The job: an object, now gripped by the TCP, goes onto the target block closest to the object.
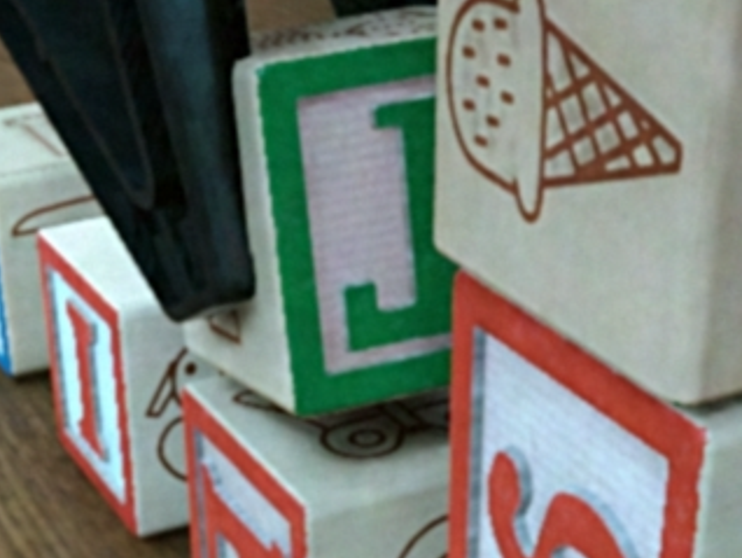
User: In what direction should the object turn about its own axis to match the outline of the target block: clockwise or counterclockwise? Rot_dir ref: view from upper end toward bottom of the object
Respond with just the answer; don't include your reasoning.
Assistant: Counterclockwise
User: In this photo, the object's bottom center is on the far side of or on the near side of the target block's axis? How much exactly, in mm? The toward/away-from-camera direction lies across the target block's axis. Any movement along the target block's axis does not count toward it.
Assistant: 0.8 mm to the near side
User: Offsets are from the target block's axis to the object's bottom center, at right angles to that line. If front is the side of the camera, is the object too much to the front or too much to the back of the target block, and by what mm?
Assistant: Too much to the front, 0.8 mm.
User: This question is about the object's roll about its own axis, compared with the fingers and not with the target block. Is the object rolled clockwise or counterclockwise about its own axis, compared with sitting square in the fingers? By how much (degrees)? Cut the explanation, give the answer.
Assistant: 6 degrees clockwise
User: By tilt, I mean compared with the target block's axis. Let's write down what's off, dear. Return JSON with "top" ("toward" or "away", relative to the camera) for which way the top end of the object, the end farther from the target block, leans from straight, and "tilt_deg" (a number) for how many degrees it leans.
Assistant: {"top": "away", "tilt_deg": 10}
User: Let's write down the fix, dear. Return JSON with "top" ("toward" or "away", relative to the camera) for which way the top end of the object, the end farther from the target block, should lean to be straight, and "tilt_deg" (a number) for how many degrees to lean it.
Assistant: {"top": "toward", "tilt_deg": 10}
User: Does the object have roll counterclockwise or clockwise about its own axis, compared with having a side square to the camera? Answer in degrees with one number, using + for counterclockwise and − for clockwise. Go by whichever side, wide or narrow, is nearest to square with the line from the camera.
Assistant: 23
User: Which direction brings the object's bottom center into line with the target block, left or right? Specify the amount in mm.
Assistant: 0.3 mm left
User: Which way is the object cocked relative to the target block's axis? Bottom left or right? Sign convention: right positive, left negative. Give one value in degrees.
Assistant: 5
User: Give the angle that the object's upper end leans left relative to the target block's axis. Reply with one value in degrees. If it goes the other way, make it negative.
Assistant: 5
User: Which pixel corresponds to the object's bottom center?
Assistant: (380, 357)
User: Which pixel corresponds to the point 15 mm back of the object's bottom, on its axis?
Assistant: (364, 198)
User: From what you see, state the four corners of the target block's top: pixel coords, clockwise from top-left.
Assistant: (176, 379), (439, 319), (595, 430), (302, 506)
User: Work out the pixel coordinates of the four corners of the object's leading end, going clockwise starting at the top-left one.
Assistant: (186, 358), (449, 302), (597, 355), (294, 424)
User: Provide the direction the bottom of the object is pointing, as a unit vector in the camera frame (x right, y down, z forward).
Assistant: [0.13, 0.91, 0.39]
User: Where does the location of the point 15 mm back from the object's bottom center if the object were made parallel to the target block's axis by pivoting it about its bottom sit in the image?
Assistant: (380, 204)
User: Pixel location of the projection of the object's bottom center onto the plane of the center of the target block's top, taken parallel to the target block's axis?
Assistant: (380, 407)
